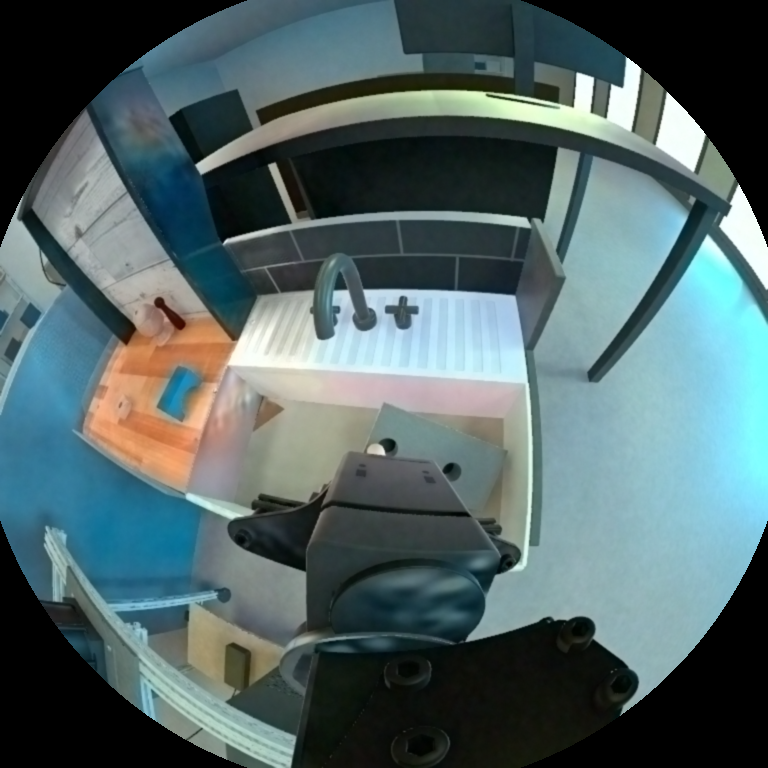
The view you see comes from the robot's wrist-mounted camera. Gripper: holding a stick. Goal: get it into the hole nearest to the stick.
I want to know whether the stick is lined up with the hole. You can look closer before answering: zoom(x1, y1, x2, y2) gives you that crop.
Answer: zoom(330, 400, 430, 500)
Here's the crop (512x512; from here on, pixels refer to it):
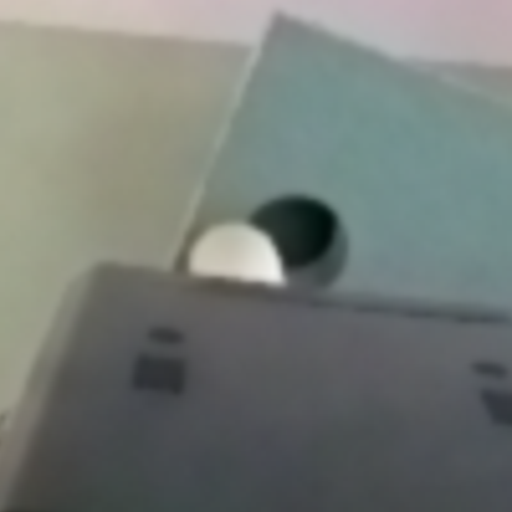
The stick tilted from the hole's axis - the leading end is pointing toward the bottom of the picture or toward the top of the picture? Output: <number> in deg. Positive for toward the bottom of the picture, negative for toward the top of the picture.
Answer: +1
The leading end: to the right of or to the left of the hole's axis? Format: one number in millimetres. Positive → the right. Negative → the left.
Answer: -10.2
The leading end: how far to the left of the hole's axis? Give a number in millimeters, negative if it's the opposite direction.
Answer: +10.2
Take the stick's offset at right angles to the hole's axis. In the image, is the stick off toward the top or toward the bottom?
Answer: Bottom
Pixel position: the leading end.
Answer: (234, 266)
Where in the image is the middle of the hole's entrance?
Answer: (294, 247)
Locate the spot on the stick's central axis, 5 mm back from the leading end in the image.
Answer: (234, 272)
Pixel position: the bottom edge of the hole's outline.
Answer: (294, 300)
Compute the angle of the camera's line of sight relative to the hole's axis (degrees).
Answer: 11
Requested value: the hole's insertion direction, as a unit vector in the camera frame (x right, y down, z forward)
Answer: [-0.03, 0.04, 1.00]
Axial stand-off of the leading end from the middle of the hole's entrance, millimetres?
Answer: Can't tell exactly when looking along the axis: about 0 to 13 mm. A look from the side would settle it.
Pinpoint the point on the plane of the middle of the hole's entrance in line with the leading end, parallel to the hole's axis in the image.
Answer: (234, 264)
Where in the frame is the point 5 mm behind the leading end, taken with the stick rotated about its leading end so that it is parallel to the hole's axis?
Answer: (234, 272)
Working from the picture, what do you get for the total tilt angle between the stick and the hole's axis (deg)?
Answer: 1
